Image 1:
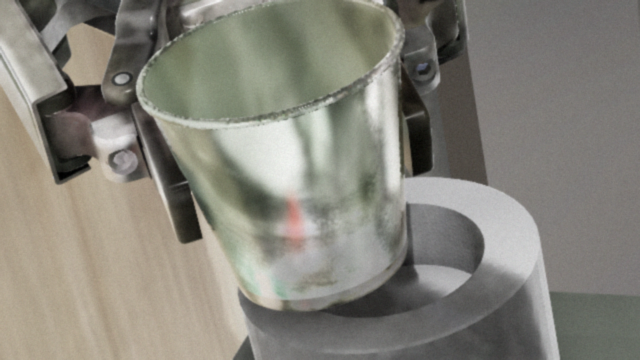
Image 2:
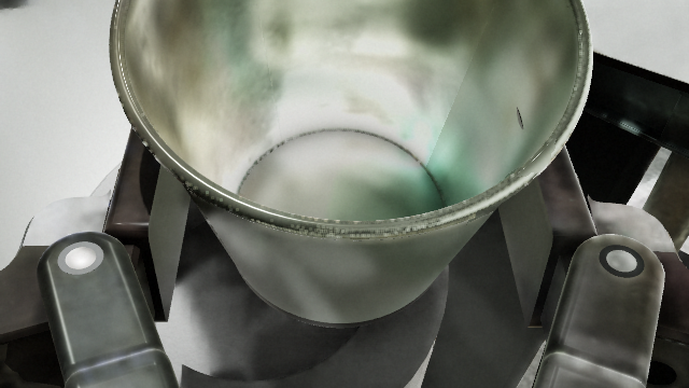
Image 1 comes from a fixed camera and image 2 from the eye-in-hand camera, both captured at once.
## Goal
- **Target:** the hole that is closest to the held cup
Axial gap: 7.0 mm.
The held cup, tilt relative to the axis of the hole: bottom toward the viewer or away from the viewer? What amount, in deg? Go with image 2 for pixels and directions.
2.5° away

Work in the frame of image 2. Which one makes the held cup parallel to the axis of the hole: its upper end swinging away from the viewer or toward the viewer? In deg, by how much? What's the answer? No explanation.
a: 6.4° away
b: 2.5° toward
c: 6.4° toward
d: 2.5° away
d

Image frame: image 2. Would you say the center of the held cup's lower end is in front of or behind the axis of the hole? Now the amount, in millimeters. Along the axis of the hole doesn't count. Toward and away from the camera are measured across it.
3 mm behind

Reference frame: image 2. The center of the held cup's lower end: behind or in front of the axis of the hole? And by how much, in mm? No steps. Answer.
3 mm behind

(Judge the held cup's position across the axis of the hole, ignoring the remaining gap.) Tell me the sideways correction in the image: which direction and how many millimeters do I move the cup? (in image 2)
Left, 18 mm

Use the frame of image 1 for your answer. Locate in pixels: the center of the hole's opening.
(386, 258)

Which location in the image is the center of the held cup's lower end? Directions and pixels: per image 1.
(323, 265)

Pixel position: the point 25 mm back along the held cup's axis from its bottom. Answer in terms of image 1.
(303, 185)

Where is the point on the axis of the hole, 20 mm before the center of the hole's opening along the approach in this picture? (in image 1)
(373, 197)

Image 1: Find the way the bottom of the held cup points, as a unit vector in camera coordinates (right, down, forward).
[0.21, 0.86, 0.47]

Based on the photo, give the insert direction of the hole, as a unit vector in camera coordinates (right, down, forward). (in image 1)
[0.20, 0.84, 0.50]

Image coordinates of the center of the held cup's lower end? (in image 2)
(339, 226)

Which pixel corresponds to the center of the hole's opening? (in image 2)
(255, 259)

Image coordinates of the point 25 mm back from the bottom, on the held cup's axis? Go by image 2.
(342, 162)

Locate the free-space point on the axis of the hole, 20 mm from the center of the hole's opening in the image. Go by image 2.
(249, 211)

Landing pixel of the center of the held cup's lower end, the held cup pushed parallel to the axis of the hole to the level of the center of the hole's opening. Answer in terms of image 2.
(338, 242)

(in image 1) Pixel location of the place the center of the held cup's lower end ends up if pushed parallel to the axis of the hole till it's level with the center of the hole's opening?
(328, 286)

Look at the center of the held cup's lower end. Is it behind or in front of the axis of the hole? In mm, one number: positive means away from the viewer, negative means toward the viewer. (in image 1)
-7

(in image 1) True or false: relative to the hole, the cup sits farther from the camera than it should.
False
